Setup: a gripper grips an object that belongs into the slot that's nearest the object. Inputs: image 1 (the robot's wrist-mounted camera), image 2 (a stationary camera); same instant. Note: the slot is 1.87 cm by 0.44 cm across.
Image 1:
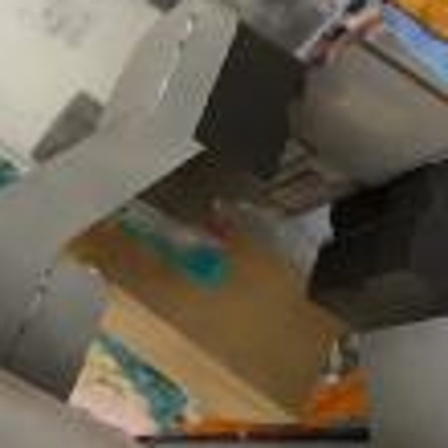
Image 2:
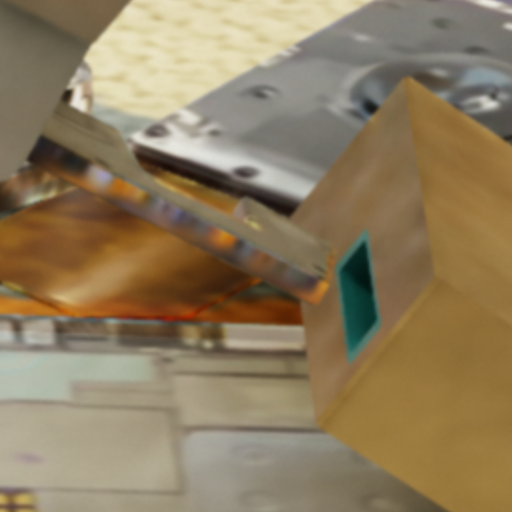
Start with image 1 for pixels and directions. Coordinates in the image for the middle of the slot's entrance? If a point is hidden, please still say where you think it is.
x=165, y=234
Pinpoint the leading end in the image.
x=147, y=221
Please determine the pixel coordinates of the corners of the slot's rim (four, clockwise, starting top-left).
x=124, y=187, x=219, y=258, x=205, y=282, x=109, y=210
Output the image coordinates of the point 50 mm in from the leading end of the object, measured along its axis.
x=355, y=121
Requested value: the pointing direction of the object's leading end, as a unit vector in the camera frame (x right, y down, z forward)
[-0.44, 0.37, 0.82]
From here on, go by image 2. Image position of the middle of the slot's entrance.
x=357, y=295
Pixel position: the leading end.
x=333, y=279
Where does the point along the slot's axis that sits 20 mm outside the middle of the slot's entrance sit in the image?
x=194, y=189
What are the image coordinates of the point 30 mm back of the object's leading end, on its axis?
x=63, y=140
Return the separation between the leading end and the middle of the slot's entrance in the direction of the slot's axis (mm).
4.5 mm
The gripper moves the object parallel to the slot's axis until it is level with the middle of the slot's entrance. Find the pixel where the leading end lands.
x=370, y=303
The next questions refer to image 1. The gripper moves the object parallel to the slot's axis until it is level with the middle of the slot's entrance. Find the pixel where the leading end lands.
x=137, y=226
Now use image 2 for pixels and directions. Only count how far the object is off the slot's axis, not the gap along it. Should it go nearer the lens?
No
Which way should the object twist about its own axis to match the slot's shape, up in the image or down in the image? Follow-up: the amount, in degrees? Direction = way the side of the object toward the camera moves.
down, 7°
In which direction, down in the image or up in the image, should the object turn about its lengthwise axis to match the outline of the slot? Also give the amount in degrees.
down, 7°
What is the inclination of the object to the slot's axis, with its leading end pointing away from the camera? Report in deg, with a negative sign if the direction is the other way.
-7
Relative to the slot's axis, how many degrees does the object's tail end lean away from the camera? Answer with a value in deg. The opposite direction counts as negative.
7
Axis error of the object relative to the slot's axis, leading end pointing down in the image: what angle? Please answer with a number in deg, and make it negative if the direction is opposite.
-6
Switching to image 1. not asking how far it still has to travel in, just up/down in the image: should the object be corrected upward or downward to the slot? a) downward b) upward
a
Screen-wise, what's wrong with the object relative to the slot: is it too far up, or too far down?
It's too far up on the screen.
